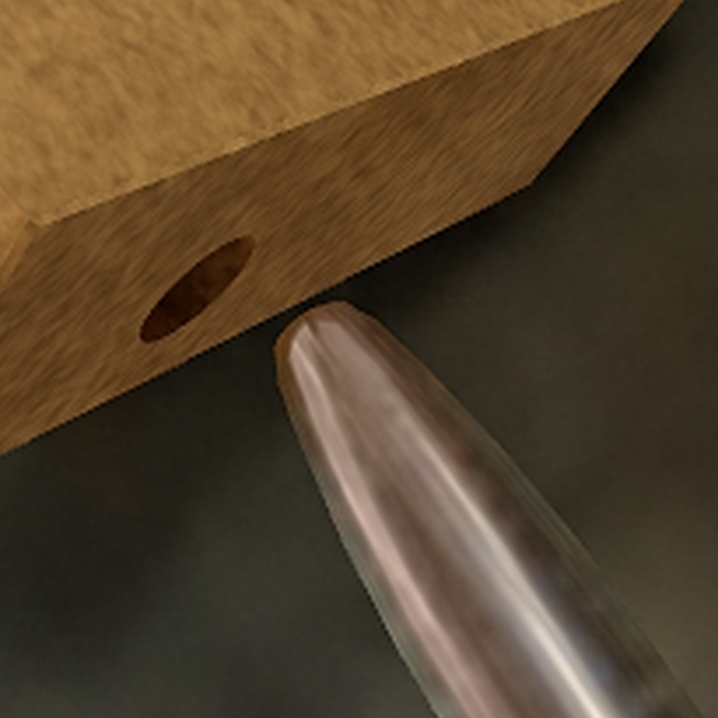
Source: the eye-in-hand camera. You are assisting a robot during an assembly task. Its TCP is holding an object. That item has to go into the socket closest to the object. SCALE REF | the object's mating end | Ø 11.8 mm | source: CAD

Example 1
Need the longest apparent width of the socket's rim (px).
152 px
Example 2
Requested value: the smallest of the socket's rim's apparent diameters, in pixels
40 px
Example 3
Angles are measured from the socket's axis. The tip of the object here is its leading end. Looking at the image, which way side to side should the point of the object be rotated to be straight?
Left
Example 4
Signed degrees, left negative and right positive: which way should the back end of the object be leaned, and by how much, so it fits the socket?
+10°
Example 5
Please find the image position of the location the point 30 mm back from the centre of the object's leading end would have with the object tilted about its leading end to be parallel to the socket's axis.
(601, 634)
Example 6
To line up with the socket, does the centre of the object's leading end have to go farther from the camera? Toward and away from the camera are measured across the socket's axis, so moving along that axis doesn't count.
Yes
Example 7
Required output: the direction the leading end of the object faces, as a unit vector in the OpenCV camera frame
[-0.44, -0.75, 0.50]
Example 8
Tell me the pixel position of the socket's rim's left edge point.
(142, 341)
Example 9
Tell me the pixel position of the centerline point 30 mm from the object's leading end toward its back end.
(536, 673)
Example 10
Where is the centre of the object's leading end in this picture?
(308, 323)
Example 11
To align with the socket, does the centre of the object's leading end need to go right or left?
Left
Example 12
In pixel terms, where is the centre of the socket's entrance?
(197, 289)
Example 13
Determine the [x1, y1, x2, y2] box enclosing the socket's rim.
[139, 235, 255, 342]
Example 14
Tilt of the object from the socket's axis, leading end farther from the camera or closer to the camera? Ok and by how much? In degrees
Farther, 11°
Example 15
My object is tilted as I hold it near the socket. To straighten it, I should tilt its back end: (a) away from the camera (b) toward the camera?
a
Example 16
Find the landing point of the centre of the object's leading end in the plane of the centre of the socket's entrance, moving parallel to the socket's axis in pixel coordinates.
(208, 217)
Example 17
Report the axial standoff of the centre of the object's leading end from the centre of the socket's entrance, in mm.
11 mm
